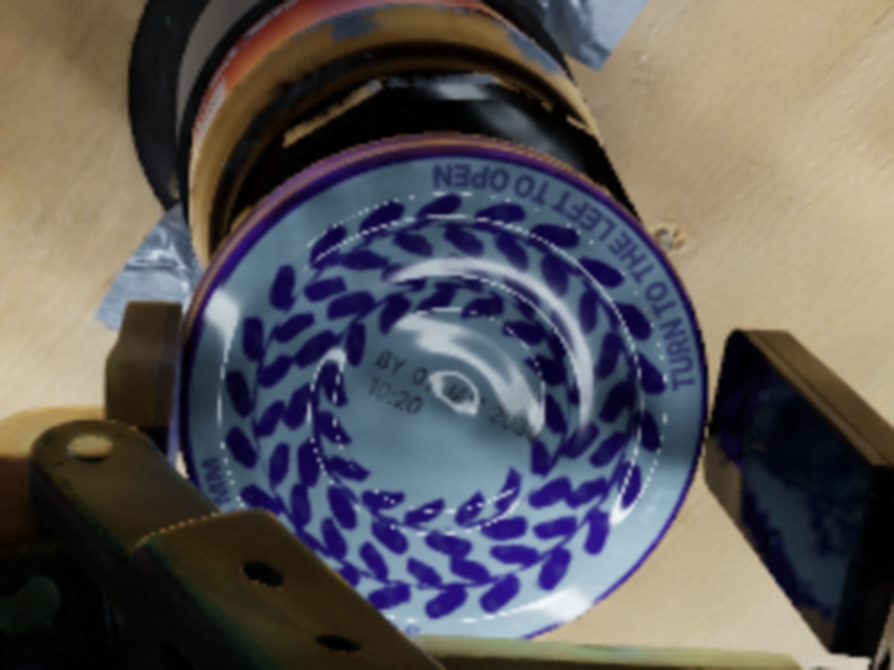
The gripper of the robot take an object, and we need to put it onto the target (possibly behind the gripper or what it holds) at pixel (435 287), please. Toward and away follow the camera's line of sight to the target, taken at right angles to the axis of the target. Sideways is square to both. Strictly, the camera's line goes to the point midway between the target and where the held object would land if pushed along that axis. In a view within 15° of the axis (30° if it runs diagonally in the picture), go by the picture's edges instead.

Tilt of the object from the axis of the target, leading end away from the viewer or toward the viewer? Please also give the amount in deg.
Away, 8.4°

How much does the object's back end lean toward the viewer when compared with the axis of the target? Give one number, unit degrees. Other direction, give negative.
+8.4
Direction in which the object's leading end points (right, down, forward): [0.02, -0.18, 0.98]
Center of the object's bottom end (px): x=430, y=392

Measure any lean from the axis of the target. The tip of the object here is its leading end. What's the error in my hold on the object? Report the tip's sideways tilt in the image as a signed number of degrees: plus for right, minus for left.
-4.4°

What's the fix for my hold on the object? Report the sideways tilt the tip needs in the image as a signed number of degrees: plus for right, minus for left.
4.4°
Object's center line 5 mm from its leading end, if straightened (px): x=436, y=409
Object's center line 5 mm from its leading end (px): x=437, y=402

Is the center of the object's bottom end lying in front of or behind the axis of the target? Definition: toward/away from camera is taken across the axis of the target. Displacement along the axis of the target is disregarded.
Behind

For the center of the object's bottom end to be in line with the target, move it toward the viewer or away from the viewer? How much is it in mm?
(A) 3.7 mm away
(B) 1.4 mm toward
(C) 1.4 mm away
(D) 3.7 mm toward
D

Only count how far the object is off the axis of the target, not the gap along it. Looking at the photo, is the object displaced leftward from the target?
Yes

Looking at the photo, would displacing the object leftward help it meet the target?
No
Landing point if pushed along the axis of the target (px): x=404, y=324
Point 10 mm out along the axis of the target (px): x=447, y=312
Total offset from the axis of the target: 7.2 mm
